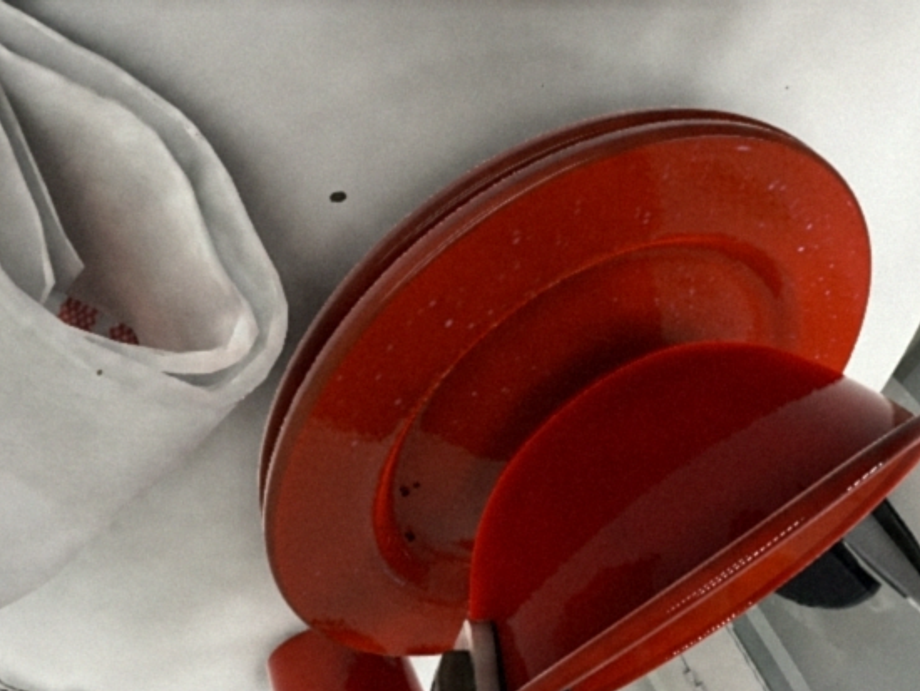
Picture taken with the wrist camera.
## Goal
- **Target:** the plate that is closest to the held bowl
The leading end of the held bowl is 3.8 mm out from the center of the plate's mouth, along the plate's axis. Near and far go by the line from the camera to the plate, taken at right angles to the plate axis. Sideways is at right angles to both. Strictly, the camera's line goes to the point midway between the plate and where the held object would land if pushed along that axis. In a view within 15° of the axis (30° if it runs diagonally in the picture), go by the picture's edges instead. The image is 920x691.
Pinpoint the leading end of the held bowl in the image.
[620, 453]

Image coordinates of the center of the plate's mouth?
[645, 463]

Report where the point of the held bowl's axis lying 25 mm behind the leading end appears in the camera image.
[662, 513]

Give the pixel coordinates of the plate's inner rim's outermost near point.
[490, 256]

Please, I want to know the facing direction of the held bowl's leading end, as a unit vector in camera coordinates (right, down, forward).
[-0.43, -0.76, 0.48]

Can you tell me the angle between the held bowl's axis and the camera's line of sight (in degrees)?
66

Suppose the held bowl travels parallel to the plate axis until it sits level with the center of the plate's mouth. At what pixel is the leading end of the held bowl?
[614, 445]

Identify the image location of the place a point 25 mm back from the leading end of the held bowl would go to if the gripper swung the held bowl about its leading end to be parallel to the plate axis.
[661, 512]

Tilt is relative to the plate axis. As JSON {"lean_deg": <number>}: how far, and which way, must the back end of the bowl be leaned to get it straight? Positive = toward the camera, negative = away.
{"lean_deg": 4}

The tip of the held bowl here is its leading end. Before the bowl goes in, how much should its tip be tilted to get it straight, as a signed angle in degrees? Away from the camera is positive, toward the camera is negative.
+4°

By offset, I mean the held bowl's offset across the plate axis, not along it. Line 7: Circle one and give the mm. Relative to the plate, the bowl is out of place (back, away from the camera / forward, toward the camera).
Forward, toward the camera, 25.7 mm

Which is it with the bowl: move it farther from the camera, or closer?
Move it farther from the camera, 25.7 mm.

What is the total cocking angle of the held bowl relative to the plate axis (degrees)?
4
